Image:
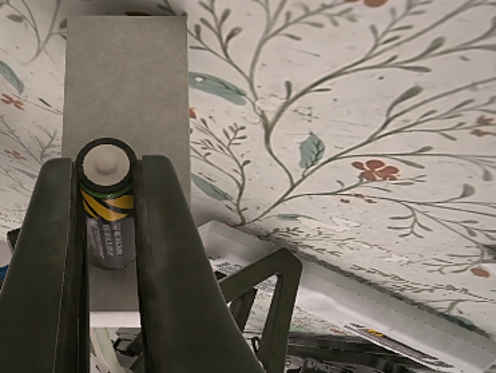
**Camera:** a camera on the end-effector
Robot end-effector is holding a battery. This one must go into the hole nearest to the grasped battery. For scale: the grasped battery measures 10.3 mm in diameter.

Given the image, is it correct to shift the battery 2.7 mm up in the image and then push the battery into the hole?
Not yet. Tilt the battery's tail end 6° down in the image, pivoting on its leading end. Then make that move, and guide it straight in.
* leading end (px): (116, 247)
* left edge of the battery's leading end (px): (93, 247)
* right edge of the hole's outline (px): (144, 236)
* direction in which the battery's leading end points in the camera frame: [0.00, 0.39, 0.92]
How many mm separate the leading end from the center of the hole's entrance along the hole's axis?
Unclear when looking along the axis: about 0 to 8 mm. A side view would settle it.
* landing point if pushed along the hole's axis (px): (116, 248)
